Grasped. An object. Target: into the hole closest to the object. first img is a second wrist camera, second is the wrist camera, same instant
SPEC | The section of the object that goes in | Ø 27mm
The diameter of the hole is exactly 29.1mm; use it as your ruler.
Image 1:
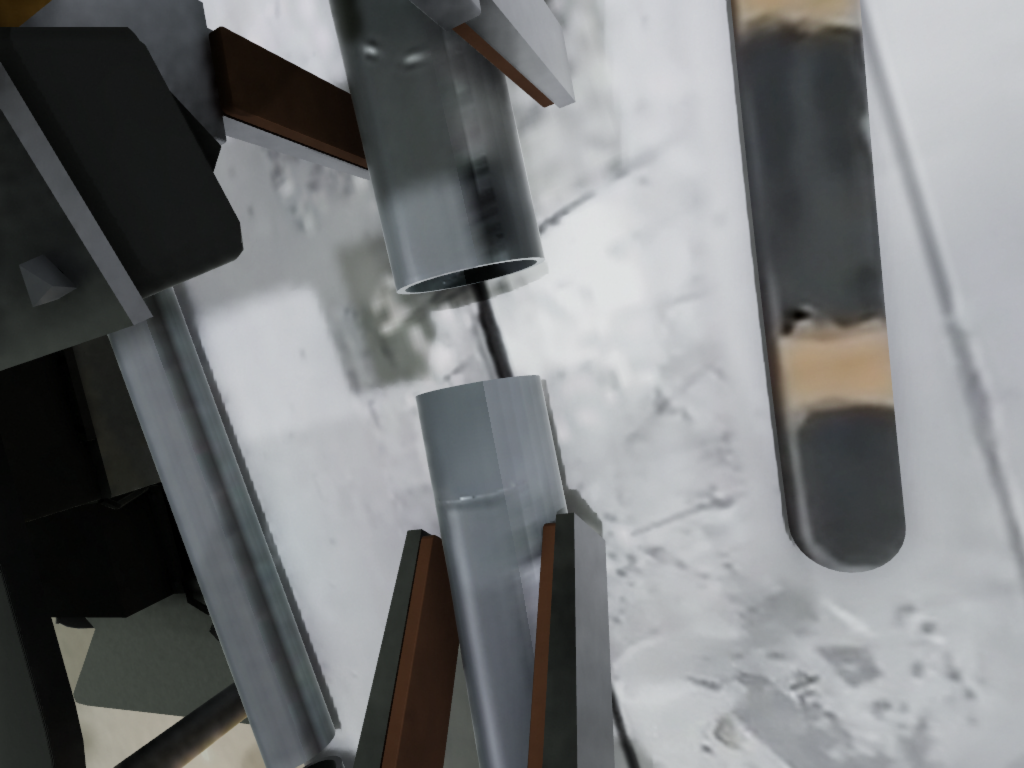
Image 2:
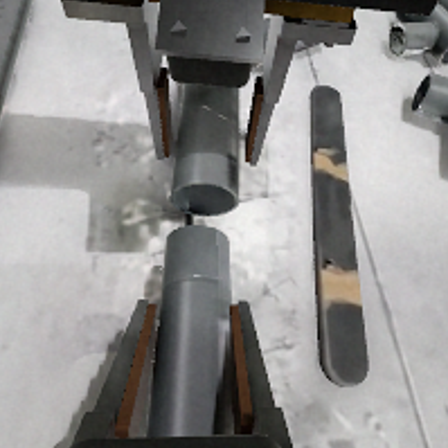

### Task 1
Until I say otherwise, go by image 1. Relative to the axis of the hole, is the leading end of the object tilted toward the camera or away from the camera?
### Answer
away

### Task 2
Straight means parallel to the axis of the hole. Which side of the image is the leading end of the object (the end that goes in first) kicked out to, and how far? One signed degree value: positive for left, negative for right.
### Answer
-4°

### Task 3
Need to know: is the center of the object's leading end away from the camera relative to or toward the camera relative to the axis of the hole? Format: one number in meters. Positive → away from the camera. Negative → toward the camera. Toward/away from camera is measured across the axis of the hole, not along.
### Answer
-0.0036

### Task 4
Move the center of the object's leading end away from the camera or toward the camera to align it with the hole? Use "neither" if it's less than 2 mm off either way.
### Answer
away
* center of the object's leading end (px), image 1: (478, 386)
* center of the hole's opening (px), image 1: (470, 274)
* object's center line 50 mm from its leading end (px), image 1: (518, 622)
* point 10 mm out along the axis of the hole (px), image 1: (481, 319)
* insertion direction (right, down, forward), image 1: [-0.23, -0.97, -0.08]
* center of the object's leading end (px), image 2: (197, 242)
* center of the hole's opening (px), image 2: (204, 199)
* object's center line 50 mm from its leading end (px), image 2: (190, 373)
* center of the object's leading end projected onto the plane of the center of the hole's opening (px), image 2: (201, 194)
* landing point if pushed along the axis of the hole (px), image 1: (452, 277)
